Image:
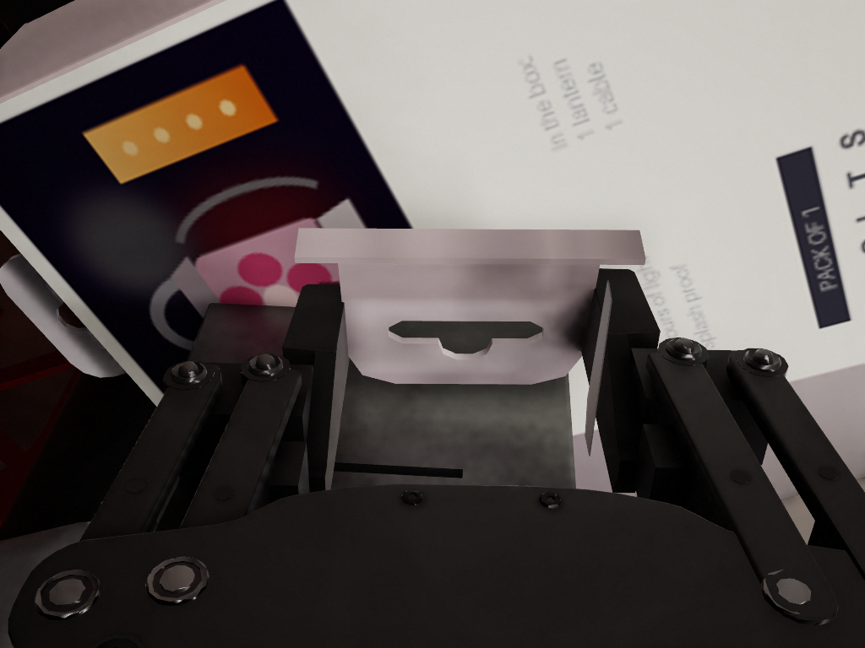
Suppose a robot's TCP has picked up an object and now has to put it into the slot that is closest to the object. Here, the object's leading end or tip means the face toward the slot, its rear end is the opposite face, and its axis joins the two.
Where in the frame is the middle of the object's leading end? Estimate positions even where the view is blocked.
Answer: [463, 381]
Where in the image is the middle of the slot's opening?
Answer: [342, 467]
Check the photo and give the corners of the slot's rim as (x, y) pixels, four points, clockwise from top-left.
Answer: [225, 456], [462, 469], [462, 478], [223, 465]
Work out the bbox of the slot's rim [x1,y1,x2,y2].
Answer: [223, 456, 462, 478]
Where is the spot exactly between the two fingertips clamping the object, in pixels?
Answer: [465, 324]
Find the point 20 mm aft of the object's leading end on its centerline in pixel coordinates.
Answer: [467, 303]
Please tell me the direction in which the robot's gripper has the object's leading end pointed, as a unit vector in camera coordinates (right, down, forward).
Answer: [0.00, 0.67, 0.74]
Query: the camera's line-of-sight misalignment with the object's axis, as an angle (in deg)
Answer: 39
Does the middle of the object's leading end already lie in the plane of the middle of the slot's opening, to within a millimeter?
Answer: no
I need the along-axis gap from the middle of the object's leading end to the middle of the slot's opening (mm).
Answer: 6.8
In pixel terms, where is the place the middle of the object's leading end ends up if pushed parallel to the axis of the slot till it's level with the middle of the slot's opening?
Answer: [462, 407]
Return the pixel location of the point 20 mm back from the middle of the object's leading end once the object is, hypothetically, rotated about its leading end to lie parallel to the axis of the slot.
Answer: [467, 292]
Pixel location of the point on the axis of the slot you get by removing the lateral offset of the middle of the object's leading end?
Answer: [340, 440]
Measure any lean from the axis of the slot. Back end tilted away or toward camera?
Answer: toward
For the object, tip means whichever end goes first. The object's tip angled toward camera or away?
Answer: away
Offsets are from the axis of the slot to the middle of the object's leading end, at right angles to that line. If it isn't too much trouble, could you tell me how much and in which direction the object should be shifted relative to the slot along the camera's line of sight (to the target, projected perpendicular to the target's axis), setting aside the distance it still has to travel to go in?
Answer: 13.4 mm toward the camera
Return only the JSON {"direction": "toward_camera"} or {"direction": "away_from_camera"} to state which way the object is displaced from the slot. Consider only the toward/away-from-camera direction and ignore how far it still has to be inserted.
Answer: {"direction": "away_from_camera"}
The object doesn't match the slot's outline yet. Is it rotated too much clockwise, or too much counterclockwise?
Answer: It's rotated too much counterclockwise.
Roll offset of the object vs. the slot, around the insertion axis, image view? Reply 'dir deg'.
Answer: ccw 3
